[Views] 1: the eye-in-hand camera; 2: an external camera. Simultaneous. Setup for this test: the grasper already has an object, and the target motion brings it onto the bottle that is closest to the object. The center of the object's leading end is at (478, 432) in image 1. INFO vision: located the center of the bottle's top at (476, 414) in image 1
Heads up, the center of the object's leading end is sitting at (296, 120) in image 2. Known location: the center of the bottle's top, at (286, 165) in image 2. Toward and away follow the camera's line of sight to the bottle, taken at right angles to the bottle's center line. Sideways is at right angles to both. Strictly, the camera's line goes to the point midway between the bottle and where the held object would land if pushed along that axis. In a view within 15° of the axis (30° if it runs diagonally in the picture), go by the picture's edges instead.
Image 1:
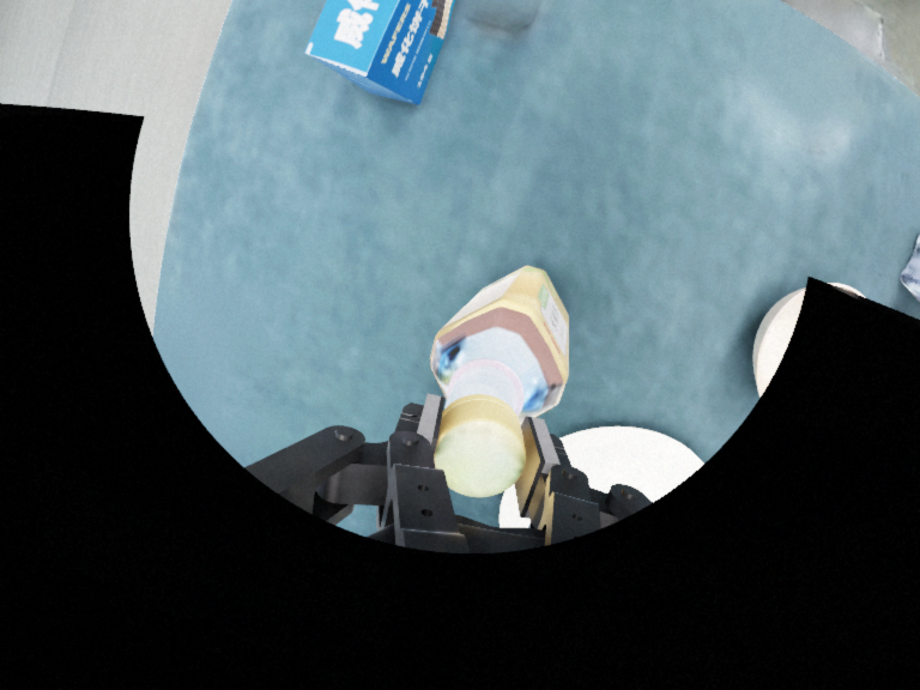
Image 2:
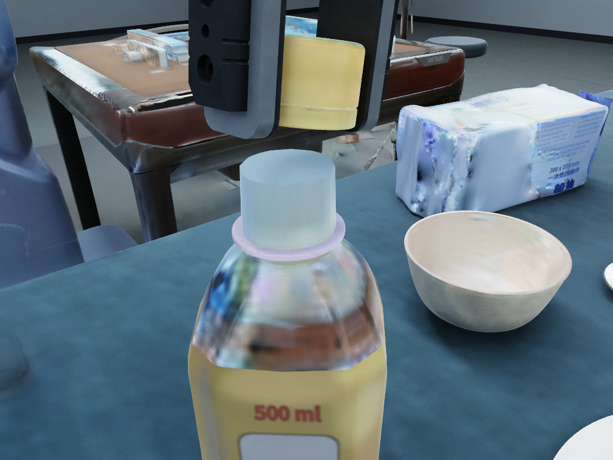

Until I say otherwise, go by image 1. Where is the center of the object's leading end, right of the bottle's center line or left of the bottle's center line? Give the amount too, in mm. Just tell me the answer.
3.5 mm right
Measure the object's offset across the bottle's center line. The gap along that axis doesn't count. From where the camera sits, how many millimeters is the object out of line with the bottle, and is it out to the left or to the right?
3.5 mm, to the right
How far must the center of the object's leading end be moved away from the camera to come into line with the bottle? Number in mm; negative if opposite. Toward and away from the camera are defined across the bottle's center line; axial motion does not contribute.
-0.3
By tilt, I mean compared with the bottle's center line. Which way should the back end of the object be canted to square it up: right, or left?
It should be canted left.
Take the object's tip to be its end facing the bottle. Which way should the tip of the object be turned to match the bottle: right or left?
Right
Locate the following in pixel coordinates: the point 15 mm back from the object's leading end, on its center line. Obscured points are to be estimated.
(479, 452)
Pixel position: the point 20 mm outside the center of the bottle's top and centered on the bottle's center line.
(466, 437)
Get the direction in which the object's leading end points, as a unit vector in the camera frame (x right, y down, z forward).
[0.02, -0.29, 0.96]
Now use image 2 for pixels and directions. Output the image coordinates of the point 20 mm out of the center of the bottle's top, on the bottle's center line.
(283, 94)
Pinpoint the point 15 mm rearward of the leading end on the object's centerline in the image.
(301, 62)
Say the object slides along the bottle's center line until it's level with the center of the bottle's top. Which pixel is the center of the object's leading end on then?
(297, 163)
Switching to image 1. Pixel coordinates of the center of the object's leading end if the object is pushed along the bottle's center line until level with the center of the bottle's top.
(484, 419)
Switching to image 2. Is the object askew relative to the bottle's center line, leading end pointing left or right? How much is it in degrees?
8° left
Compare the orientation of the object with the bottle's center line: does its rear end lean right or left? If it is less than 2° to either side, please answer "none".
right
